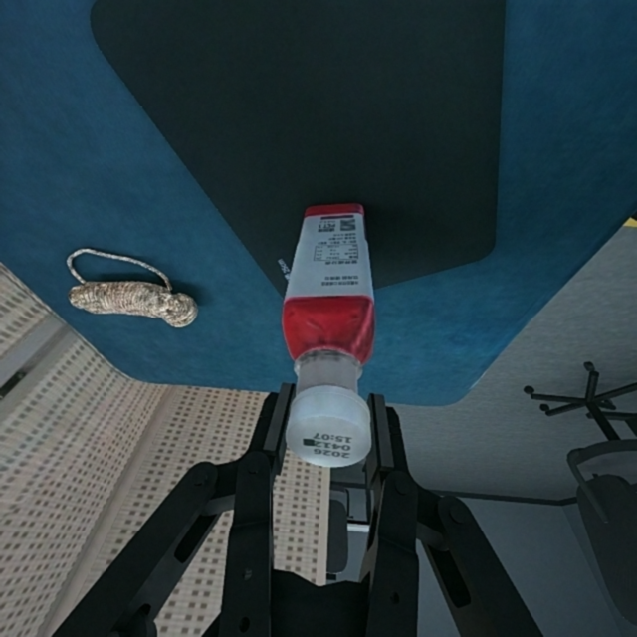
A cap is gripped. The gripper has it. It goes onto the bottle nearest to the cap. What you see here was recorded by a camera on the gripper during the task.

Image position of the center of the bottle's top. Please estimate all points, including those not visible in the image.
[326, 398]

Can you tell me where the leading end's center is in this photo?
[329, 413]

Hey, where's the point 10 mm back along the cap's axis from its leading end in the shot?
[328, 430]

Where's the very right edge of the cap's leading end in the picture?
[369, 416]

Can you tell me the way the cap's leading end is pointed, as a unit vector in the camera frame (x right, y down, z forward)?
[0.10, -0.53, 0.84]

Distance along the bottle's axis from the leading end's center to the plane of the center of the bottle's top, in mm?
9.2 mm

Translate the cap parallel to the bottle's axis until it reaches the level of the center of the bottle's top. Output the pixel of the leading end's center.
[330, 396]

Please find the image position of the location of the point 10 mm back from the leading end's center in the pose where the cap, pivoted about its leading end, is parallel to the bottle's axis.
[328, 433]

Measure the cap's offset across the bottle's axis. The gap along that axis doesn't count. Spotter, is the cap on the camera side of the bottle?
Yes

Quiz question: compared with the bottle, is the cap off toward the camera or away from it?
Toward it

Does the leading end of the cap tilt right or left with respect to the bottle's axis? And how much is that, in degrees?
1° right

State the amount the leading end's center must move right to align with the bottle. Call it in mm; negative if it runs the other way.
-2.1

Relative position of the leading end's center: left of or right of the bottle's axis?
Right

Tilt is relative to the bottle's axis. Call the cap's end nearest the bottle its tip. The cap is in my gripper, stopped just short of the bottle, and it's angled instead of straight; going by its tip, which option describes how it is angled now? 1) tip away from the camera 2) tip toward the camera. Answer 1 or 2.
1

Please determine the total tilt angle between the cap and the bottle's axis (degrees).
15
